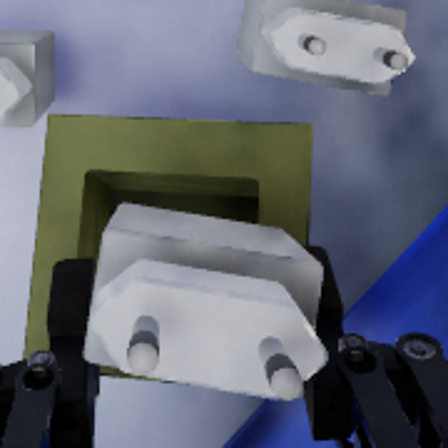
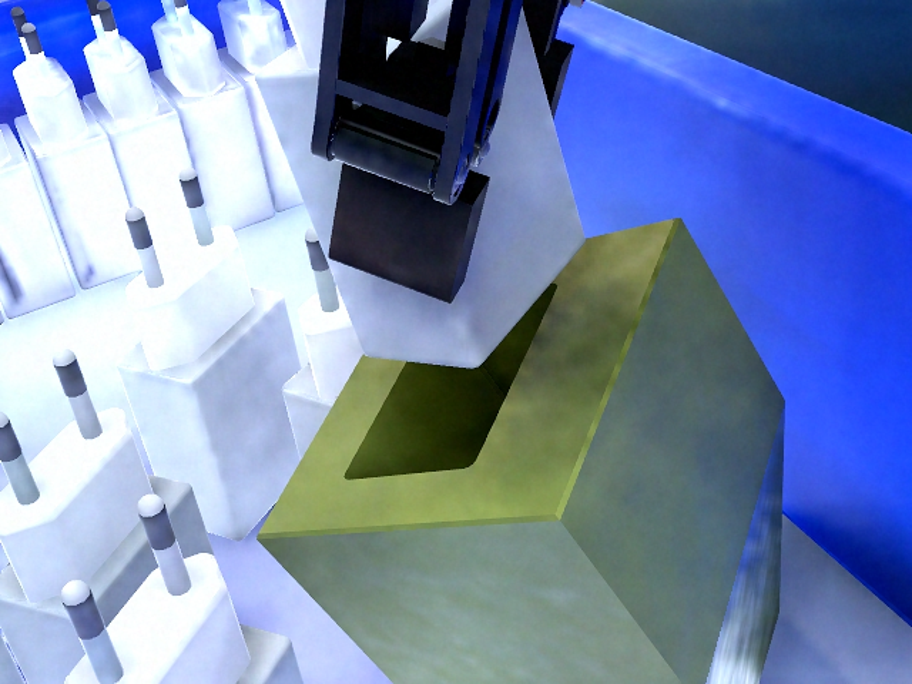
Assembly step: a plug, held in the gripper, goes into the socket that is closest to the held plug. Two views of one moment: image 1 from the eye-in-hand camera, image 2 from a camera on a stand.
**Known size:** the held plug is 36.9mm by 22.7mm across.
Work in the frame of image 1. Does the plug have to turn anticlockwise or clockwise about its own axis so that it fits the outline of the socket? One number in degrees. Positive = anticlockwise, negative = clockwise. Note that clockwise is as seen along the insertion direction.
6
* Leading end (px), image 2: (478, 298)
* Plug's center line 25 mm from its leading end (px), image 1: (197, 287)
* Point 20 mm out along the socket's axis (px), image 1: (153, 222)
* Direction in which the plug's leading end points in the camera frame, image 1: [0.05, 0.03, 1.00]
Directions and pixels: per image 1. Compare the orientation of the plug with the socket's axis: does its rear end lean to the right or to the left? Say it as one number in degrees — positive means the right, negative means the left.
8
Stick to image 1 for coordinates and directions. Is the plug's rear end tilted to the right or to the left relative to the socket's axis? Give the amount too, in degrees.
Right, 8 degrees
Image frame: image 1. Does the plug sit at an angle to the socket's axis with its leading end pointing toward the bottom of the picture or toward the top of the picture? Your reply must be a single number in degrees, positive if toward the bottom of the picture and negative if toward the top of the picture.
-12
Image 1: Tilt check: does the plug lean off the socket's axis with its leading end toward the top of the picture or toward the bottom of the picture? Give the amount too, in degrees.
Up, 12 degrees
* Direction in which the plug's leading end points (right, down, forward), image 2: [0.28, 0.81, 0.51]
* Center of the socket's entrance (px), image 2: (452, 379)
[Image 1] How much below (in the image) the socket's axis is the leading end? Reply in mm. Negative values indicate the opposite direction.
8.5
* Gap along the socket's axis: 9.3 mm
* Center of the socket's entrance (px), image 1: (166, 232)
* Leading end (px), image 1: (193, 266)
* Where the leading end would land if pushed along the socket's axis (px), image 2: (506, 339)
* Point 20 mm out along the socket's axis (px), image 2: (387, 292)
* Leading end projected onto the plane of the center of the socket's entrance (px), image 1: (198, 269)
